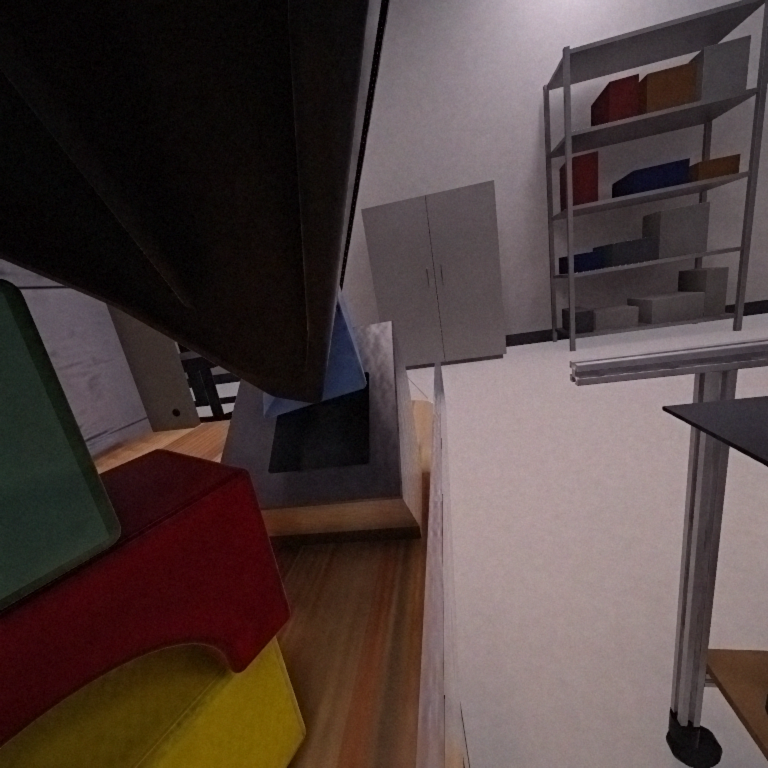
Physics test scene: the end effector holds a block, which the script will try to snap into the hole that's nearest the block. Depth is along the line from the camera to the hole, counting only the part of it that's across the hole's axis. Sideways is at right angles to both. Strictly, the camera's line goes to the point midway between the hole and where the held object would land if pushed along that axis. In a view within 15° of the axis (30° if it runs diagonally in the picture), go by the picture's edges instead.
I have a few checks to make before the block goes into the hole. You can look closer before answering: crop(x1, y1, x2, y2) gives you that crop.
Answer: crop(210, 300, 480, 570)
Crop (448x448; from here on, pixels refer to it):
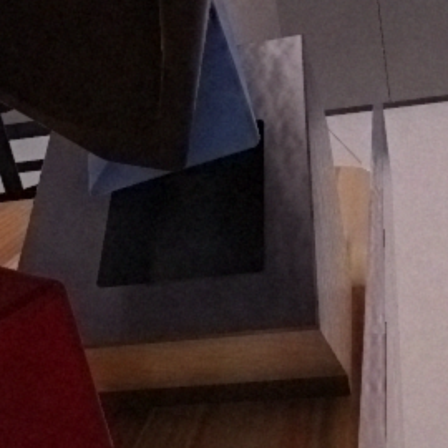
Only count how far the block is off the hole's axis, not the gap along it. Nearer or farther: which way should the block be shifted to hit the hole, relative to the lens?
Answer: Nearer
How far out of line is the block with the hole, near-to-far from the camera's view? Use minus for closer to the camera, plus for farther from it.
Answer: +8.8 mm
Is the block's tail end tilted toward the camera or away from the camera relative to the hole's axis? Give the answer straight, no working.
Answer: Away
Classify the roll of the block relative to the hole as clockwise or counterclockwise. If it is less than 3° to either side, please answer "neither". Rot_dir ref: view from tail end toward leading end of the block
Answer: Counterclockwise
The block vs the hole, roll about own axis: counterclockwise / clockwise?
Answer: Counterclockwise
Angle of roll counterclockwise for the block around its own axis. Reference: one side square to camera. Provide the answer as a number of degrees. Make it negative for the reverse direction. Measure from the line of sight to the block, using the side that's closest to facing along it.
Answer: -16
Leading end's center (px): [168, 105]
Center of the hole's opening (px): [184, 198]
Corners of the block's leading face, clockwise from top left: [89, 71], [232, 26], [263, 146], [91, 200]
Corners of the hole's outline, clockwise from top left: [120, 139], [264, 118], [264, 271], [95, 288]
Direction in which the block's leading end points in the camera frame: [0.19, 0.58, 0.79]
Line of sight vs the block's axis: 46°
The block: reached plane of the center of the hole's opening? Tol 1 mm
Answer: No
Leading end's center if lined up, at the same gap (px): [156, 162]
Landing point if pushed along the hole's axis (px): [194, 145]
